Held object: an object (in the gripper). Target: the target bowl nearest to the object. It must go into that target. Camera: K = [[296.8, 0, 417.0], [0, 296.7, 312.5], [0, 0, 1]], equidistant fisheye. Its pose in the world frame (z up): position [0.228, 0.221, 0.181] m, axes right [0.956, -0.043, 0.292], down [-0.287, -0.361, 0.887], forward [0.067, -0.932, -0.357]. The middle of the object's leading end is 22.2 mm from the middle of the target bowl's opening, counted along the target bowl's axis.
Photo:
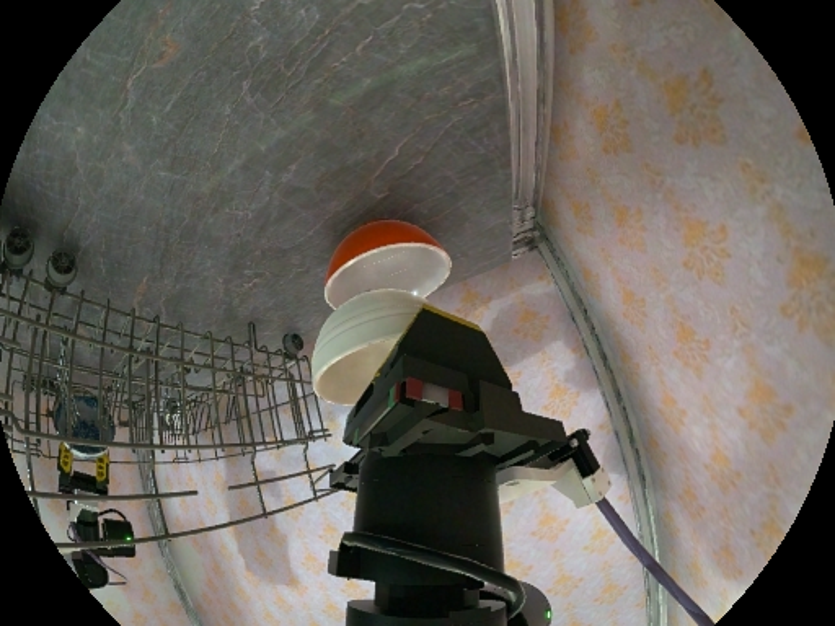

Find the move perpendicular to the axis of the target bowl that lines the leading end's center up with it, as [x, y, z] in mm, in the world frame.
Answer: [19.1, -12.4, 0.0]
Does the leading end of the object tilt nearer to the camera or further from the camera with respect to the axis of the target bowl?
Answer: Further
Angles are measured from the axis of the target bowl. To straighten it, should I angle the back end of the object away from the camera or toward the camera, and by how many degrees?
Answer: Away from the camera, 11 degrees
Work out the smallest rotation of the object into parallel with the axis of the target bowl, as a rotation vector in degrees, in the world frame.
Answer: [11, -1, 0]
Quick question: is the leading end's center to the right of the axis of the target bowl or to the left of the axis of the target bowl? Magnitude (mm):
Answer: Left, 19.6 mm
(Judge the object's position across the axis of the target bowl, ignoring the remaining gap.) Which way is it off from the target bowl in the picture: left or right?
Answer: Left
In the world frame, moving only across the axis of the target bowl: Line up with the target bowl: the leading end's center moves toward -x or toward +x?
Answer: +x
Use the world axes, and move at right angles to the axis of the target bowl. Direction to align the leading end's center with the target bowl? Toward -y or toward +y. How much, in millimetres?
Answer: Unclear from this view: probably between 23.0 mm -y and 9.0 mm -y. A closer look or another angle would help.
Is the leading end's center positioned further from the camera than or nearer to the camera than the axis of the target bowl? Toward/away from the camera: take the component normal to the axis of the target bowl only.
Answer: Nearer
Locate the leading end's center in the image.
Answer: (372, 308)
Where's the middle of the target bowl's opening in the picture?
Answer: (389, 285)
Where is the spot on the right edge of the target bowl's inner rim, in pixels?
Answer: (448, 269)
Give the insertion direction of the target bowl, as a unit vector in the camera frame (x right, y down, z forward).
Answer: [-0.29, -0.89, 0.36]
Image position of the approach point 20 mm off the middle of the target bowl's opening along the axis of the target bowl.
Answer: (395, 304)
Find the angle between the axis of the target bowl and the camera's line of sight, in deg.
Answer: 62°
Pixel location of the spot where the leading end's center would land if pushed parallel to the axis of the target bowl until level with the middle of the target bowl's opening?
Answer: (366, 285)
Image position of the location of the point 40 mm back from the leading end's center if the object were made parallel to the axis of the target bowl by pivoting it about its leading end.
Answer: (385, 353)
